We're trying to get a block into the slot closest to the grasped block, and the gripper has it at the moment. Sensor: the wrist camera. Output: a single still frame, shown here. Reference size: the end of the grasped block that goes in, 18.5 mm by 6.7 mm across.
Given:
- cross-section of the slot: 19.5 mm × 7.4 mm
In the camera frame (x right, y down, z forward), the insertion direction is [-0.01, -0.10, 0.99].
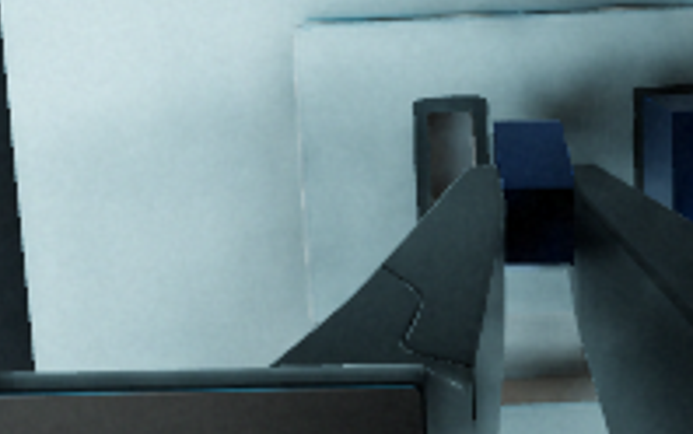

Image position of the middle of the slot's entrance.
(453, 170)
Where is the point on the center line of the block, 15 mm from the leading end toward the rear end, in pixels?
(530, 203)
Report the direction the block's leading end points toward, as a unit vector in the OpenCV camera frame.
[0.01, -0.10, 1.00]
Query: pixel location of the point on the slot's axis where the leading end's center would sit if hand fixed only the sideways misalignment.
(454, 180)
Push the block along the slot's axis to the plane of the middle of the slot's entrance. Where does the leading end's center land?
(515, 168)
